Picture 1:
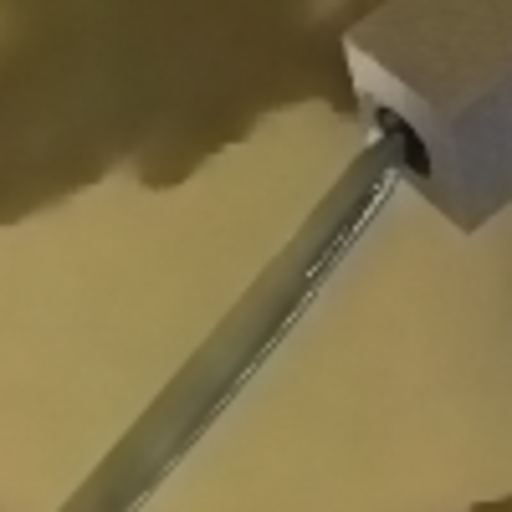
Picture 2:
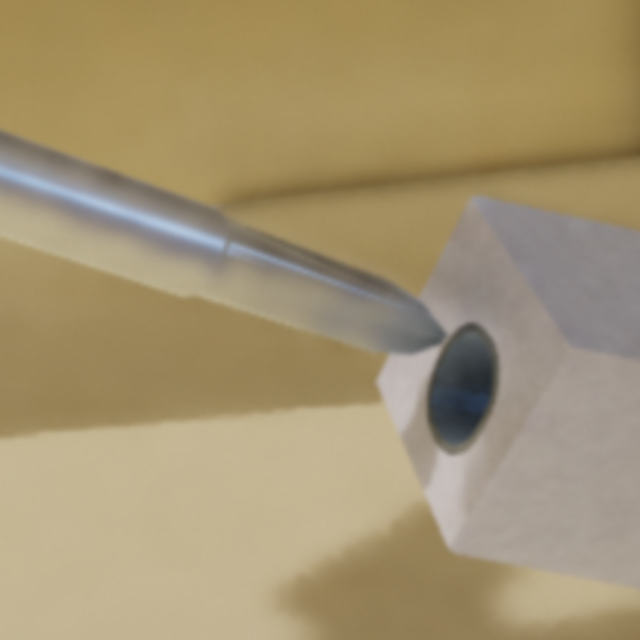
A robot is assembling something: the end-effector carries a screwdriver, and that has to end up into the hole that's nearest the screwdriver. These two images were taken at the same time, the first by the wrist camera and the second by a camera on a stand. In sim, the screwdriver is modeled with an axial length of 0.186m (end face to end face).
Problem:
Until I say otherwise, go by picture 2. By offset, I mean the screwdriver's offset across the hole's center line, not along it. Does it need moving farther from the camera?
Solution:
No.

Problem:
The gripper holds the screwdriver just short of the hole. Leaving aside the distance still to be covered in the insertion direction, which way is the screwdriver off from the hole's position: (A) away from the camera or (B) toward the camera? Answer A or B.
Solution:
A

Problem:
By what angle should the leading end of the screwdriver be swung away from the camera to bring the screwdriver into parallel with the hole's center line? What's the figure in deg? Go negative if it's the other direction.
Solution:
-12

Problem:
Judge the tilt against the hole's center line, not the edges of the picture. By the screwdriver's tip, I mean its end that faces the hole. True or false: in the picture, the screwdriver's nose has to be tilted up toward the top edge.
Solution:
True
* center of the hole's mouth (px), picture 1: (403,141)
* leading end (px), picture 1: (402,136)
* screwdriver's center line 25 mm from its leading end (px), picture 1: (275,298)
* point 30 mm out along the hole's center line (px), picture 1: (211,285)
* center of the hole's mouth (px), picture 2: (461,388)
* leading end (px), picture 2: (441,336)
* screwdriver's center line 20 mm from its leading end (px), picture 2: (219,259)
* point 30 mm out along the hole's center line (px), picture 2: (73,309)
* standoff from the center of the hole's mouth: 1.3 mm
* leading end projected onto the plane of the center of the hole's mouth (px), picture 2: (458,340)
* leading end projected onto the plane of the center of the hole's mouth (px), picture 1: (410,130)

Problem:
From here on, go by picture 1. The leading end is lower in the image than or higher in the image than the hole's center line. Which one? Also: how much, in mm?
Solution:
0.5 mm higher
